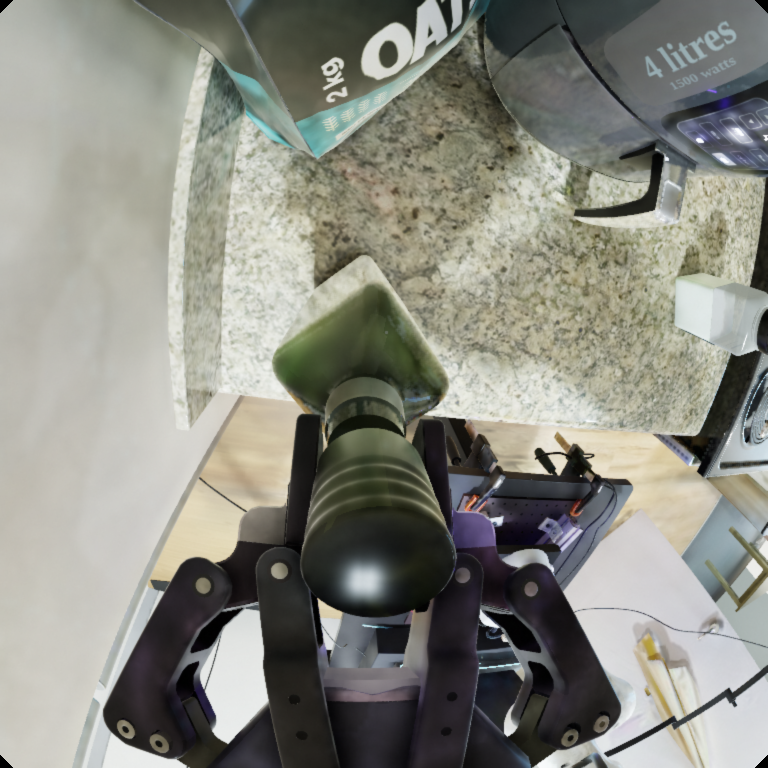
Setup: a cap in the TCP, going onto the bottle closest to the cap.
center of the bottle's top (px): [366, 449]
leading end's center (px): [370, 478]
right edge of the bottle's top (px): [406, 446]
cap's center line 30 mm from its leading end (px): [376, 547]
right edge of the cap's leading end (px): [424, 473]
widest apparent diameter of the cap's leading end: 108 px
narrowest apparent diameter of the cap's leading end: 93 px
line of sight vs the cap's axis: 30 deg
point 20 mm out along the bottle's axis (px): [369, 486]
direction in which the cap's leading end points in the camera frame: [-0.08, -0.26, 0.96]
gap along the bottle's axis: 23.6 mm
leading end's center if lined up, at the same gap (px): [369, 494]
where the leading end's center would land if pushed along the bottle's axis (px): [367, 434]

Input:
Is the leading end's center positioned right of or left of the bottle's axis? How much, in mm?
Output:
right, 0.4 mm

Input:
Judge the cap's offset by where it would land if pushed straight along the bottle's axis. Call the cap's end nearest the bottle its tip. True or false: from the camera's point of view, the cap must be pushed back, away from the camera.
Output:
True

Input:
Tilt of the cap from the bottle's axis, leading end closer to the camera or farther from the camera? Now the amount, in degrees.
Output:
farther, 9 deg
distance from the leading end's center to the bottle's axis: 5.9 mm
